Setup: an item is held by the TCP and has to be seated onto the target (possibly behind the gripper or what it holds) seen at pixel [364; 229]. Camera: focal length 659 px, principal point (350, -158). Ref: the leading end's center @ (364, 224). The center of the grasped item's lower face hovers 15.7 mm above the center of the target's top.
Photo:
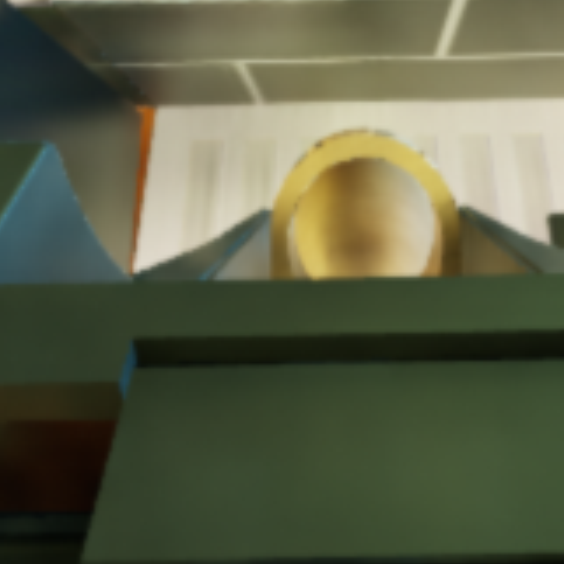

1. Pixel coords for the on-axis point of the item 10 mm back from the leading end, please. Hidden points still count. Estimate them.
(364, 235)

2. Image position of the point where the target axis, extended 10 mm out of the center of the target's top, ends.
(365, 225)

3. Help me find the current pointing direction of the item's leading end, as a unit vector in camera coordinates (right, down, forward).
[0.01, 0.32, 0.95]

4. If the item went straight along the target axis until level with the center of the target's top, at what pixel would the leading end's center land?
(363, 230)

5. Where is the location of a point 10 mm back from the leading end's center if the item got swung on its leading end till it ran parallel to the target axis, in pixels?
(364, 220)

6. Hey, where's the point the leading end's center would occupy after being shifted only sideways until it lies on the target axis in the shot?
(365, 222)

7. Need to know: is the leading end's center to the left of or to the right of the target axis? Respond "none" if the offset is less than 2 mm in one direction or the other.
none

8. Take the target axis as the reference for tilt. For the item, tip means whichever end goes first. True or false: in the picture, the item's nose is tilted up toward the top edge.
True

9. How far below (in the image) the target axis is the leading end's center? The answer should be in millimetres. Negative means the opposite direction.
0.3

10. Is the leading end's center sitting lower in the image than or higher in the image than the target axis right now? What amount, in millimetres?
Lower, 0.3 mm
